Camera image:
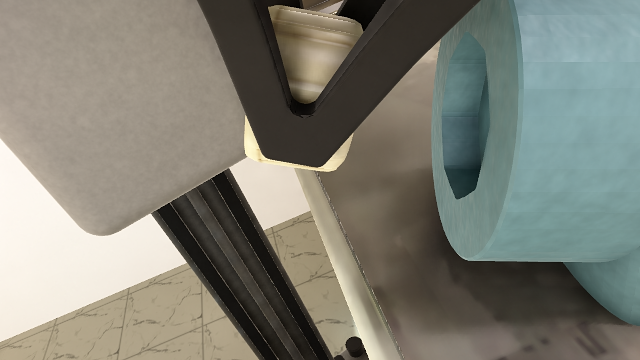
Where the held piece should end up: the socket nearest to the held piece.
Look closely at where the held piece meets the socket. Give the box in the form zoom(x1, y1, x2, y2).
zoom(230, 0, 560, 330)
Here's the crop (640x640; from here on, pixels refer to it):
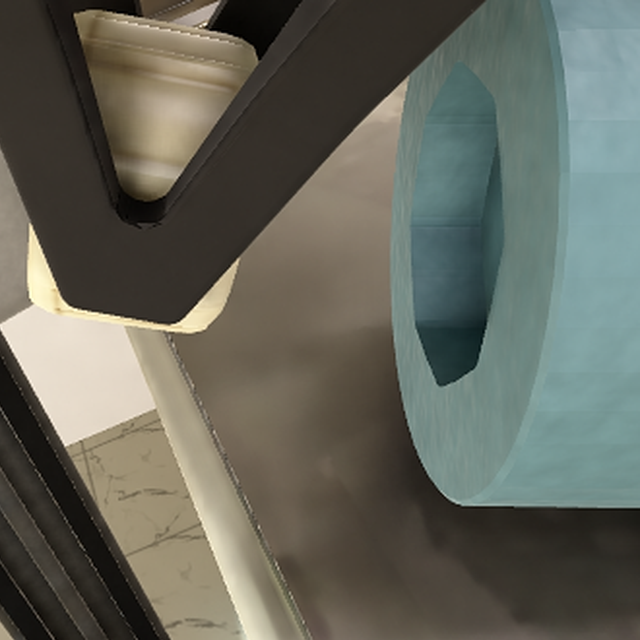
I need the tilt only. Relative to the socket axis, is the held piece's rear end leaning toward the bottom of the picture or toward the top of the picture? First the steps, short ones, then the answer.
Leading end at (237, 194)
10 mm back along its center line: (163, 182)
If it were straight, that would be at (162, 194)
The difference has a component of 12.1 px toward the top of the picture
At about 7.57 px/mm, that's 12.1 / 7.57 = 1.6 mm
Its rear end leans asin(1.6 / 10) = 9° that way, so its leading end points toward the bottom of the picture
Final answer: up
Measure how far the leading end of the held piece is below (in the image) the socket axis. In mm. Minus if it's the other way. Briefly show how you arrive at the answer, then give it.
Leading end at (237, 194), socket at (448, 229)
Gap along the axis ≈ 28.3 mm
Pushed straight in, it lands at (449, 193)
Its miss has a component of 36.3 px toward the top of the picture
Scale that way ≈ 7.59 px/mm
Offset = 36.3 / 7.59 = 4.8 mm
Final answer: -4.8
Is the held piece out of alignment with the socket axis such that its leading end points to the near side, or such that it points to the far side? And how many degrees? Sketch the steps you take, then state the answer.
If it were straight, the held piece would be seen about 88° from end-on
It's seen about 83° from end-on
Its rear end leans 88 - 83 = 5° to the near side, so its leading end points to the far side
Final answer: far side, 5°
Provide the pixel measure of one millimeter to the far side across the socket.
2.1
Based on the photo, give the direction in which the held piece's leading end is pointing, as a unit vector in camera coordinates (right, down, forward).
[0.99, 0.15, 0.08]
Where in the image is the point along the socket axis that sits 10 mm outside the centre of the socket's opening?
(372, 229)
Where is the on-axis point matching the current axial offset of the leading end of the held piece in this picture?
(236, 230)
